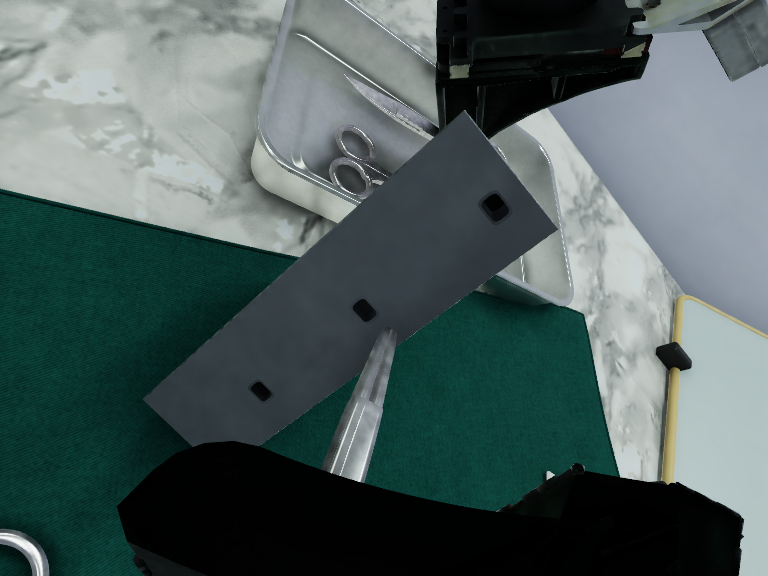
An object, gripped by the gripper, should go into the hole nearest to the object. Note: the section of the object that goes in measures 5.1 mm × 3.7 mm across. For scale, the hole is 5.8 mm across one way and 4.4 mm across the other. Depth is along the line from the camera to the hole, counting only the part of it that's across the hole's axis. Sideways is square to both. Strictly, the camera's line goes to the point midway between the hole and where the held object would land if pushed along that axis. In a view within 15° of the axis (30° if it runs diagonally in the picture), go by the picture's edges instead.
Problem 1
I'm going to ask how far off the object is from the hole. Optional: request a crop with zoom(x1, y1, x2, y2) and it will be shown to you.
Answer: zoom(320, 290, 550, 520)
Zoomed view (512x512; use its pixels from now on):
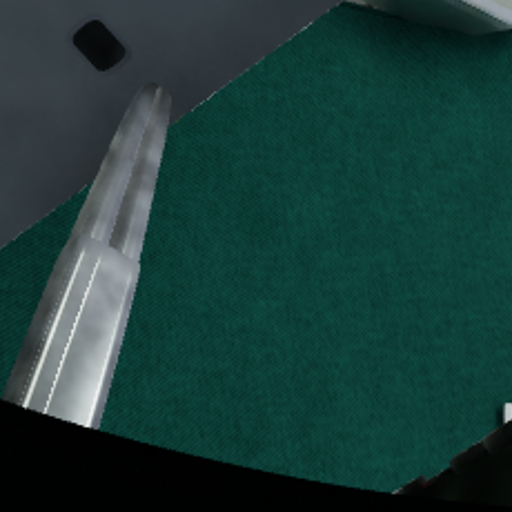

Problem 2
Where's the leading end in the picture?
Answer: (156, 88)

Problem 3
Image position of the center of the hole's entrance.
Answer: (98, 45)

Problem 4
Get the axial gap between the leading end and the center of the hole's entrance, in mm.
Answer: 16 mm

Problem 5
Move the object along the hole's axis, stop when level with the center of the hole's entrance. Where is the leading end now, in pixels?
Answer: (178, 28)

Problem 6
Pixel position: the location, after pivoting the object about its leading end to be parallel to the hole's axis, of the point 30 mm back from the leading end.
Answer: (91, 269)

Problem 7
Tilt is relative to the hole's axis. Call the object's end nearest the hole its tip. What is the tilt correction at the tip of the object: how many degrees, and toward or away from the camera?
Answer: 22° away from the camera

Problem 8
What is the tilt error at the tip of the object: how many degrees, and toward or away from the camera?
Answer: 22° toward the camera

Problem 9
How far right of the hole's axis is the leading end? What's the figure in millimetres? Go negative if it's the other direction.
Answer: 7

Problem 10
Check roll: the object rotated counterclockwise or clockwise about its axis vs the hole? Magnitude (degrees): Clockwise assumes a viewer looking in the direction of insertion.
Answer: Counterclockwise, 16°

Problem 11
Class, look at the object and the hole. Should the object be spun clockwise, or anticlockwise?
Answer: clockwise

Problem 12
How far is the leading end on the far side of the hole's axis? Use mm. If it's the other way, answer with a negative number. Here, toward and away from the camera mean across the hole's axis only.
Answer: -6
